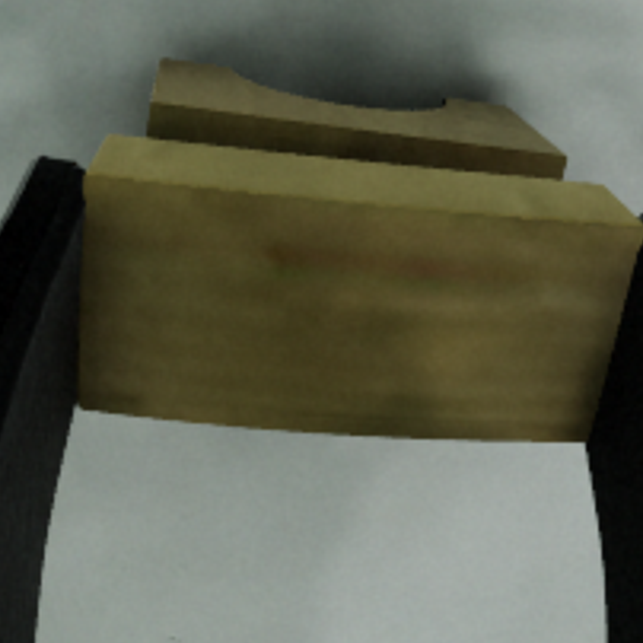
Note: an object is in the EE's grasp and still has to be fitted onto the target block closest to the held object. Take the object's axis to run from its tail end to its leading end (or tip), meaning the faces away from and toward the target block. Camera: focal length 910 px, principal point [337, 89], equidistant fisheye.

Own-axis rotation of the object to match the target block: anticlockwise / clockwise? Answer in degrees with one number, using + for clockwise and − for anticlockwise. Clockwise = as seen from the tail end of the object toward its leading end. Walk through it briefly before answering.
Across its leading end, its midline runs from [100, 246] to [580, 288]
Matched to the target block, that would run from [100, 236] to [578, 297]
So it's rolled about 3° anticlockwise
Answer: 3
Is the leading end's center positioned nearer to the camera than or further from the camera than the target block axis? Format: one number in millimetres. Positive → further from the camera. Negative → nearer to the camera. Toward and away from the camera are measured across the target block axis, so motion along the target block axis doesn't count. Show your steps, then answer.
Leading end at [348, 272], target block at [351, 229]
Gap along the axis ≈ 16.8 mm
Pushed straight on, it lands at [329, 219]
Its miss has a component of 17.7 px nearer to the camera
Scale that way ≈ 6.56 px/mm
Offset = 17.7 / 6.56 = 2.7 mm
Answer: -2.7
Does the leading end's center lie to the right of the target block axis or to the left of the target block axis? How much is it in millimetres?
Left, 2.4 mm
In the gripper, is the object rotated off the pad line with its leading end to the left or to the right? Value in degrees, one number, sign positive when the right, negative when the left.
0
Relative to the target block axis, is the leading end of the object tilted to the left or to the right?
Right
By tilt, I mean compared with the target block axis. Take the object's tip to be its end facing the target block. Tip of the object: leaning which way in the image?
Right
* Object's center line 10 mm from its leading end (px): [356, 309]
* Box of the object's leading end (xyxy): [96, 131, 605, 383]
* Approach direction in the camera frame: [-0.14, -0.25, 0.96]
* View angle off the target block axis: 25°
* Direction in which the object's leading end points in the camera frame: [-0.08, -0.24, 0.97]
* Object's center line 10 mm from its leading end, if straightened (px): [362, 310]
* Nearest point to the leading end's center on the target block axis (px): [373, 283]
